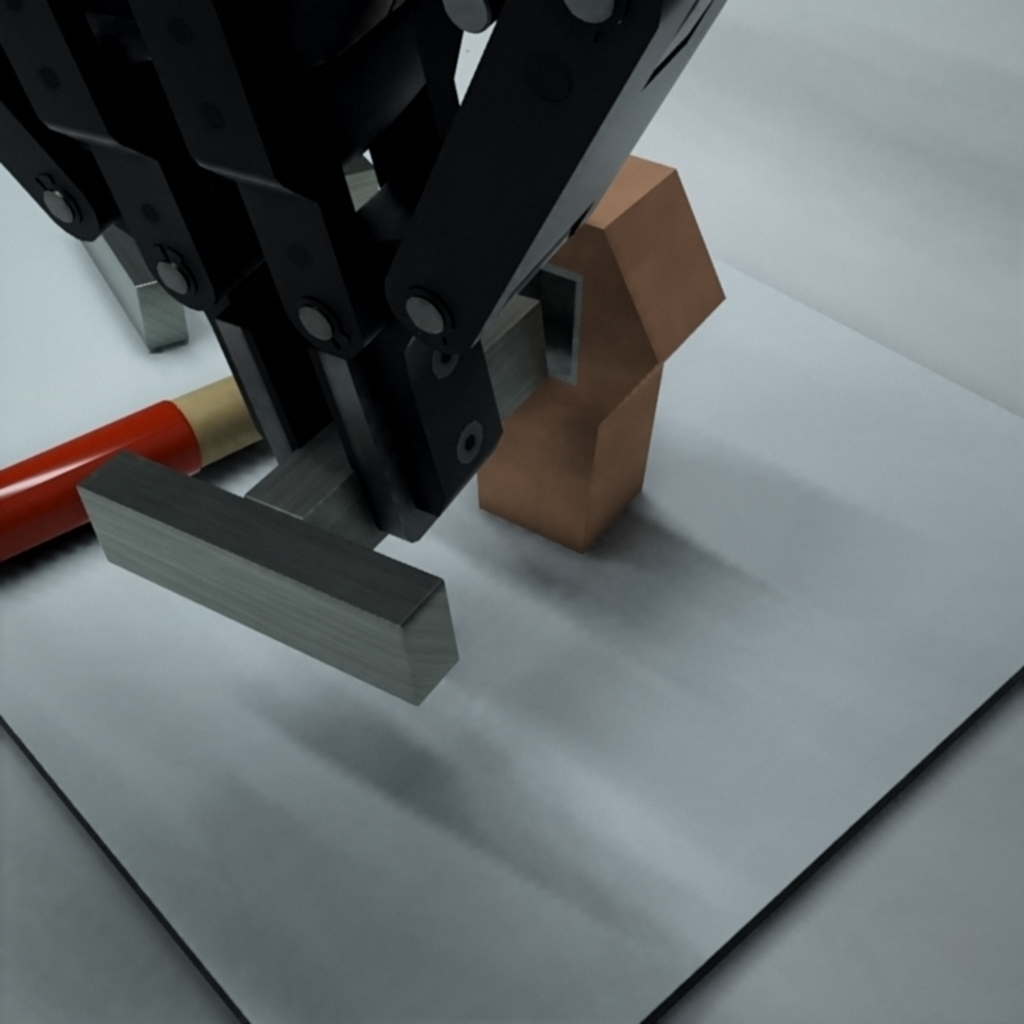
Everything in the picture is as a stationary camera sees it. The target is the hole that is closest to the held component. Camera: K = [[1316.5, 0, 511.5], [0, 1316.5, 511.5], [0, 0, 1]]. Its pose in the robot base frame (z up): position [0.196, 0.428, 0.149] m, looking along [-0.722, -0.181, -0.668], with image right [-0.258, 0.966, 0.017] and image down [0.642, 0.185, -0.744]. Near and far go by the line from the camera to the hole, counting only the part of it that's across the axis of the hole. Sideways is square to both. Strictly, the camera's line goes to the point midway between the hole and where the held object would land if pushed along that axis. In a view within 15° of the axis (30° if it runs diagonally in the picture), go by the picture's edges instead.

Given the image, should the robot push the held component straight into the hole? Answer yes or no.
No. Swing the held component's back end 3 degrees closer to the camera, pivoting on its leading end. Turn it 6 degrees clockwise, as seen from its back end. Then push it straight in.
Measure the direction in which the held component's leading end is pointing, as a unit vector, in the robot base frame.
[-0.95, 0.32, 0.06]
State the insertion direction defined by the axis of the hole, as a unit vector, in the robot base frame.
[-0.95, 0.31, 0.00]
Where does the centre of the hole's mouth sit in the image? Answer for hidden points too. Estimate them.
(535, 316)
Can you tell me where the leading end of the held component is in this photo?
(518, 330)
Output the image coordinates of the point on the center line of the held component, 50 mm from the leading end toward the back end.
(326, 508)
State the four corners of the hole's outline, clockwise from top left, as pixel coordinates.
(500, 254), (575, 281), (570, 376), (499, 348)
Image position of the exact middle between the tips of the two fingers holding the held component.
(390, 469)
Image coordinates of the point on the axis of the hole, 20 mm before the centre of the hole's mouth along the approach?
(468, 374)
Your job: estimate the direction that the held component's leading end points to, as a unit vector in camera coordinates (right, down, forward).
[0.55, -0.59, 0.59]
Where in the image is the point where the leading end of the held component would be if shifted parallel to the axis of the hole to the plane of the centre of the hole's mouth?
(536, 315)
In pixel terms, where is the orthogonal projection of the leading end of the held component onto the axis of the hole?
(517, 331)
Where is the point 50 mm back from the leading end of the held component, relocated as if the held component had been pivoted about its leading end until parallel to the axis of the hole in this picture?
(326, 494)
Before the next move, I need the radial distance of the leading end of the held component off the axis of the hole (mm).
0.2 mm
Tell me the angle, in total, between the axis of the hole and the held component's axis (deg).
3 degrees
